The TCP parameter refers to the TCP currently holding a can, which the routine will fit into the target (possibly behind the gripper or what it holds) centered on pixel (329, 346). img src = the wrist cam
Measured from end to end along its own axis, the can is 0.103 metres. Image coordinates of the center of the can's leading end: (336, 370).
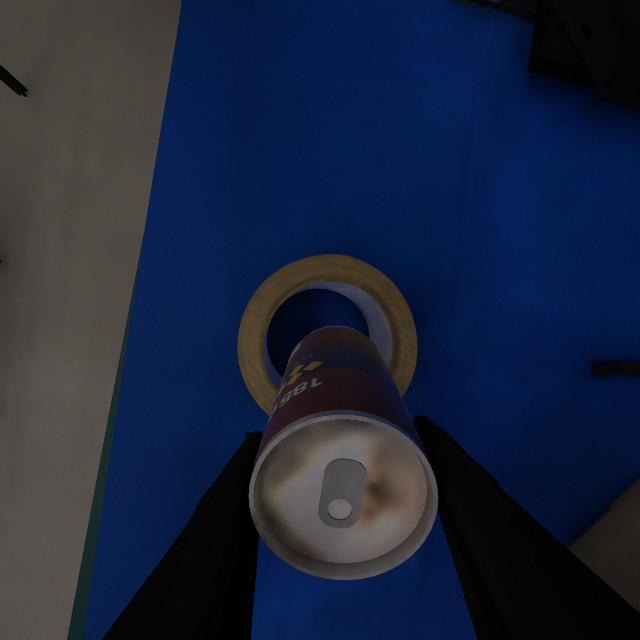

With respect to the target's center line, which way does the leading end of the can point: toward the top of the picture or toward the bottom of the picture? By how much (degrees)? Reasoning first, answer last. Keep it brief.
Leading end at (336, 370)
50 mm back along its center line: (338, 412)
If it were straight, that would be at (356, 388)
The difference has a component of 24.0 px toward the bottom of the picture
At about 2.43 px/mm, that's 24.0 / 2.43 = 9.9 mm
Its tail end leans asin(9.9 / 50) = 11° that way, so its leading end points toward the top of the picture
Answer: Up, 11 deg

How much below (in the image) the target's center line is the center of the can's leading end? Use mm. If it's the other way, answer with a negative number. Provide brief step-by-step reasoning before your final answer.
Leading end at (336, 370), target at (329, 346)
Gap along the axis ≈ 16.4 mm
Pushed straight in, it lands at (331, 366)
Its miss has a component of 20.2 px toward the bottom of the picture
Scale that way ≈ 1.7 px/mm
Offset = 20.2 / 1.7 = 11.9 mm
Answer: +11.9

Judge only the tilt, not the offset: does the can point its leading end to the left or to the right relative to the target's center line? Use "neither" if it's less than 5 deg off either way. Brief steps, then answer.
Leading end at (336, 370)
50 mm back along its center line: (338, 412)
If it were straight, that would be at (356, 388)
The difference has a component of 17.3 px to the left
At about 2.4 px/mm, that's 17.3 / 2.4 = 7.2 mm
Its tail end leans asin(7.2 / 50) = 8° that way, so its leading end points to the right
Answer: Right

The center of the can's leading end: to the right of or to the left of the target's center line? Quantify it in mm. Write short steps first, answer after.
Leading end at (336, 370), target at (329, 346)
Gap along the axis ≈ 16.4 mm
Pushed straight in, it lands at (331, 366)
Its miss has a component of 2.4 px to the right
Scale that way ≈ 1.68 px/mm
Offset = 2.4 / 1.68 = 1.4 mm
Answer: Right, 1.4 mm

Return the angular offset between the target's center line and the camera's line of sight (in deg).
10 deg

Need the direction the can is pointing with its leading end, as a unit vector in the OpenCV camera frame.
[0.03, -0.21, 0.98]

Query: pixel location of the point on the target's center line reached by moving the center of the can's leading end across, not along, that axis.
(333, 348)

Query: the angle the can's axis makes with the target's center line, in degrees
14 deg
